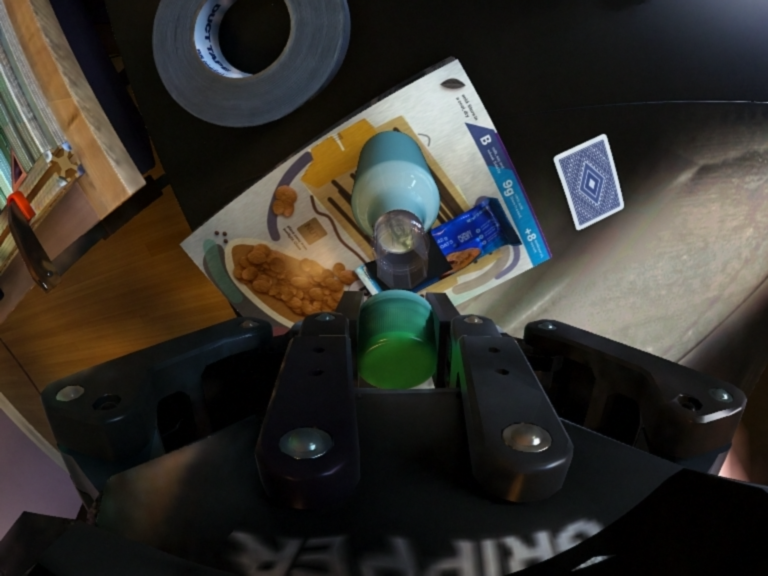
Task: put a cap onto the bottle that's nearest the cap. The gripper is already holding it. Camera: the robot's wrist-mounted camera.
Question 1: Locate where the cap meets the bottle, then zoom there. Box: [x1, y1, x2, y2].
[270, 150, 490, 370]
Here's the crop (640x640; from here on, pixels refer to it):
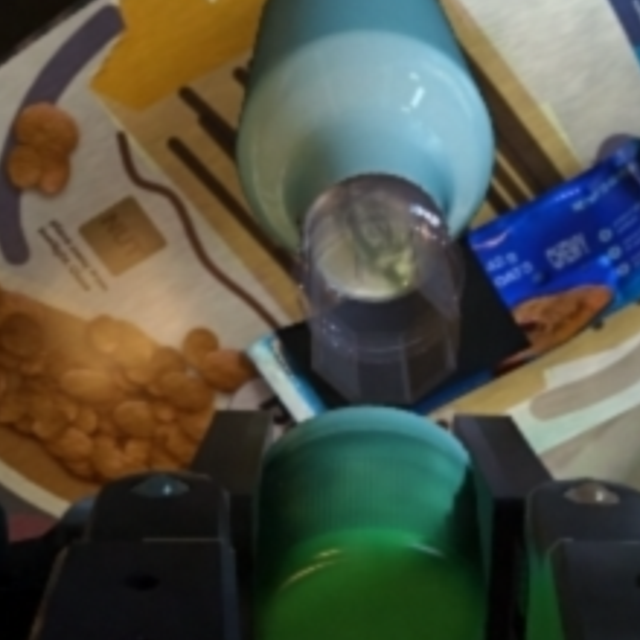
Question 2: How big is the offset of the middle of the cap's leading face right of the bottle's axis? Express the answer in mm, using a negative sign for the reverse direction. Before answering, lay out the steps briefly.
Leading end at (365, 494), bottle at (385, 343)
Gap along the axis ≈ 26.2 mm
Pushed straight on, it lands at (359, 369)
Its miss has a component of 27.4 px left
Scale that way ≈ 7.6 px/mm
Offset = 27.4 / 7.6 = 3.6 mm
Answer: -3.6
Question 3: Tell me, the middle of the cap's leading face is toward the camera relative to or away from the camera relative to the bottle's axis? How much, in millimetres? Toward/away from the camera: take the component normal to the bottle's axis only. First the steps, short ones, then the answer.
Leading end at (365, 494), bottle at (385, 343)
Gap along the axis ≈ 26.2 mm
Pushed straight on, it lands at (359, 369)
Its miss has a component of 24.9 px away from the camera
Scale that way ≈ 6.45 px/mm
Offset = 24.9 / 6.45 = 3.9 mm
Answer: Away, 3.9 mm
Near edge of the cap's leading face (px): (358, 403)
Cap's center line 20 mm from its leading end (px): (369, 627)
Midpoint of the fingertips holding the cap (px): (361, 483)
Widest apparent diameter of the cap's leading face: 226 px
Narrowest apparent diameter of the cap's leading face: 169 px
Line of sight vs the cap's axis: 42°
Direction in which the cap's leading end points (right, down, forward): [0.00, -0.60, 0.80]
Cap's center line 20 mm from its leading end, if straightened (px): (371, 621)
